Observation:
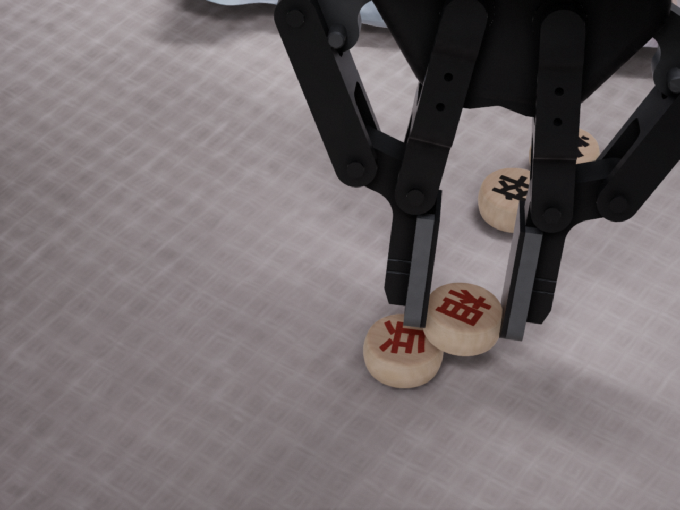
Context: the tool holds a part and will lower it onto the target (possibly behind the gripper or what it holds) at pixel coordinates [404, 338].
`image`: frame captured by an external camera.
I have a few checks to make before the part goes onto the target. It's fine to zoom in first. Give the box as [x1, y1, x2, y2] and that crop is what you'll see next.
[290, 210, 560, 480]
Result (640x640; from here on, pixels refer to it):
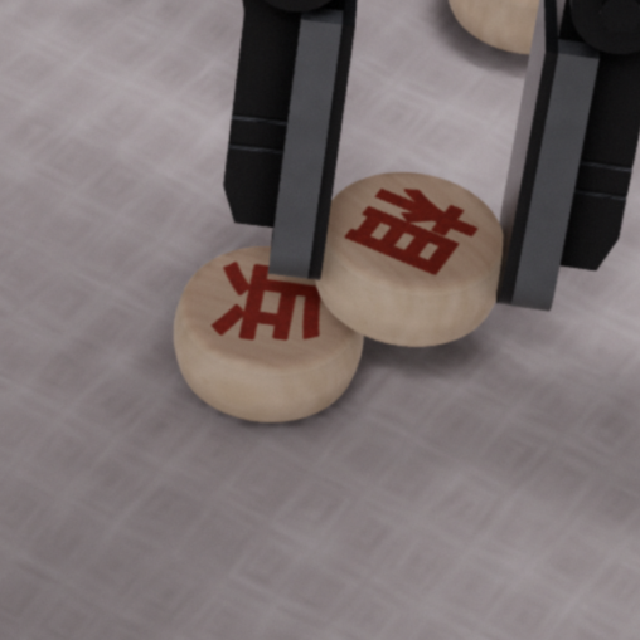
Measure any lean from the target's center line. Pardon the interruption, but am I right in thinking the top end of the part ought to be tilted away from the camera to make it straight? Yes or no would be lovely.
No
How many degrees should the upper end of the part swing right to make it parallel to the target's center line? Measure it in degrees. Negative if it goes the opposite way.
-3
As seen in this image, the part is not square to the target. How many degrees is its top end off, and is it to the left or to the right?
3 degrees, to the right
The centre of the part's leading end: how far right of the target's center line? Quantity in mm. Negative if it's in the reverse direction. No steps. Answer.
17
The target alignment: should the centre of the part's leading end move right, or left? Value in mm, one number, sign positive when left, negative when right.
17
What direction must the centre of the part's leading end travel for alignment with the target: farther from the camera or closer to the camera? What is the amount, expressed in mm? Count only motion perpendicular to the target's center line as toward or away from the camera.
2 mm closer
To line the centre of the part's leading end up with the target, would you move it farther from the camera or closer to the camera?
closer
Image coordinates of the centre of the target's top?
[270, 304]
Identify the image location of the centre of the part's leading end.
[403, 289]
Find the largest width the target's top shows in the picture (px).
178
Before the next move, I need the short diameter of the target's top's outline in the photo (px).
126
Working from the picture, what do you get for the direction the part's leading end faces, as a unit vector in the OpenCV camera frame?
[-0.08, 0.77, 0.64]
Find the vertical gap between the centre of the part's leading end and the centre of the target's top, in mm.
3
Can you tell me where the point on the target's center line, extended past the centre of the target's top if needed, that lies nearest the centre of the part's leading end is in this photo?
[271, 289]
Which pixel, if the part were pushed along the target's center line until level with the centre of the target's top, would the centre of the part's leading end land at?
[402, 304]
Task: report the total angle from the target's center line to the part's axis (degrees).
4
